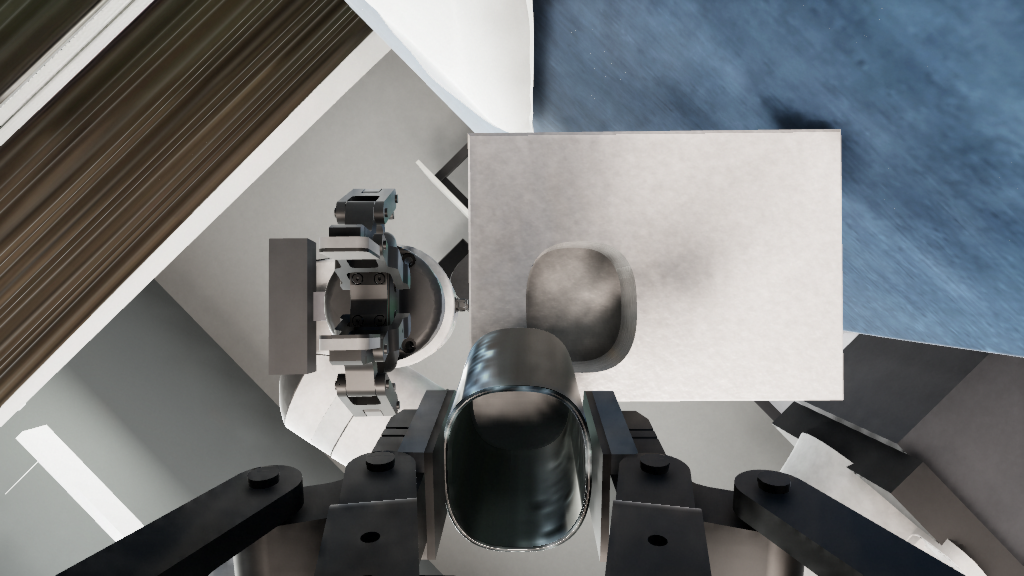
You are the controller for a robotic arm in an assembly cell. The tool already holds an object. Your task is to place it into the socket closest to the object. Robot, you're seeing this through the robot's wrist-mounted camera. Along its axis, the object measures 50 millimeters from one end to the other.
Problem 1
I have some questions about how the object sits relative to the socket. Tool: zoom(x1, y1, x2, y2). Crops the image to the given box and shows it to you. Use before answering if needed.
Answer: zoom(260, 66, 770, 576)
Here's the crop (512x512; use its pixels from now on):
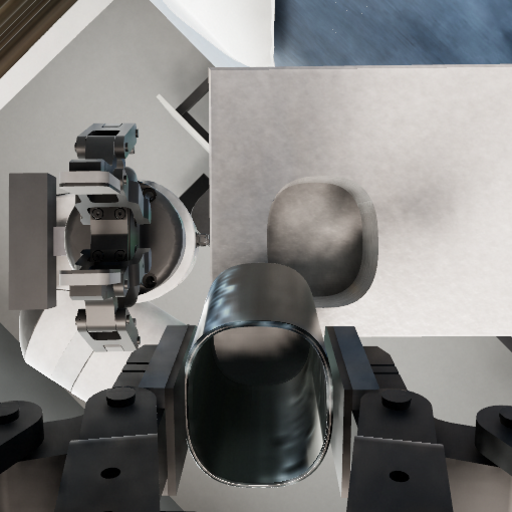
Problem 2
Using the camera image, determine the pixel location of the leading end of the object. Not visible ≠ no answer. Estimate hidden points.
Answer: (260, 325)
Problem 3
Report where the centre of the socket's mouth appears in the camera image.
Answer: (322, 242)
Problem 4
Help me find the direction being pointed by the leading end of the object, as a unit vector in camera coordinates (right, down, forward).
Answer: [0.02, -0.19, 0.98]
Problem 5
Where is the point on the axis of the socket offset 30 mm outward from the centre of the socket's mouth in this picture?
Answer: (333, 245)
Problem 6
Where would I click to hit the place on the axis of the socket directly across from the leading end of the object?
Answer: (324, 242)
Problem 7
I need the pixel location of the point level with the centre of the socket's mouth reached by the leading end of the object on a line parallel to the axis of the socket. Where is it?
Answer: (260, 322)
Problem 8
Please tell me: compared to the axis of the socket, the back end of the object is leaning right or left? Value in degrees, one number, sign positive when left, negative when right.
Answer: 0
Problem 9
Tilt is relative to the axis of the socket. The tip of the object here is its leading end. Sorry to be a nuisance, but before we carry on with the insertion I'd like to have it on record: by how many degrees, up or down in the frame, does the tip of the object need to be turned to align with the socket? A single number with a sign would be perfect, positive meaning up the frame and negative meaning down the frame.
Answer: -11°
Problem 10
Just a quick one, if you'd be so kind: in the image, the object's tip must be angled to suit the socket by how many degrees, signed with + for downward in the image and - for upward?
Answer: +11°
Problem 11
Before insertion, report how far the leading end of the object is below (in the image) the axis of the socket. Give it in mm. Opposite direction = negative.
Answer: +23
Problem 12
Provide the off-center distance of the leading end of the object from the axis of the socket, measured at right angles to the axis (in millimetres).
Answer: 30 mm
